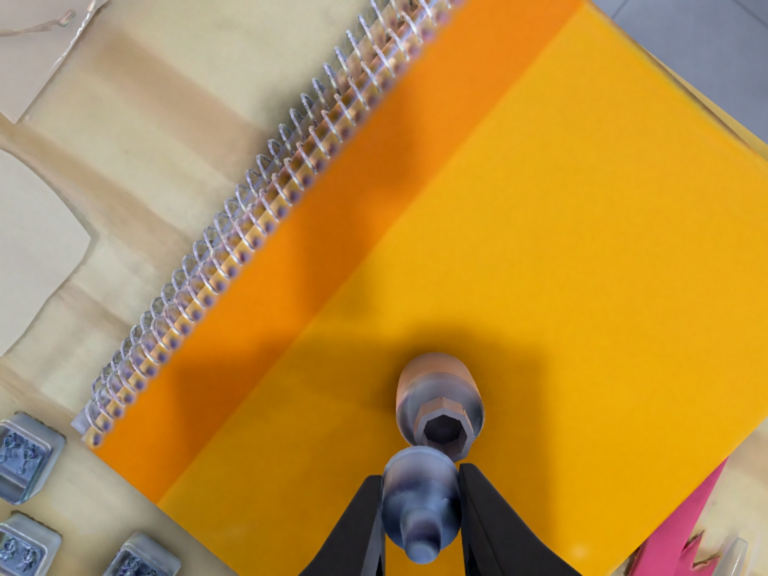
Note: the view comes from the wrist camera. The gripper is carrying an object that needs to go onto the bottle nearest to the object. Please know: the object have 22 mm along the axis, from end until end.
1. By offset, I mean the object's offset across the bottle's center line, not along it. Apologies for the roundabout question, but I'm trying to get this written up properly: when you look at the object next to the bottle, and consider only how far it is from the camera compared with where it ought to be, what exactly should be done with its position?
Move it closer to the camera
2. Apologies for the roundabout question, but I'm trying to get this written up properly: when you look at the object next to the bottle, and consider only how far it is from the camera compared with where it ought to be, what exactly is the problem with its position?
It's too far from the camera
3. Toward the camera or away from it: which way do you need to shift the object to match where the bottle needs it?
Toward
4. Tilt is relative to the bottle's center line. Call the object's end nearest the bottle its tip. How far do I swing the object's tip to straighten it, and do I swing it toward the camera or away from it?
5°, away from the camera
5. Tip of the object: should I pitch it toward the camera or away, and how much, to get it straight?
Away, 5°
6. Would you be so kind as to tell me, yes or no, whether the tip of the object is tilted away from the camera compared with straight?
No
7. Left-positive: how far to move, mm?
-5.6 mm
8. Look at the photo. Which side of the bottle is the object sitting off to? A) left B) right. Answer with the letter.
A
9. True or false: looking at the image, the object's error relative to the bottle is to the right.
False
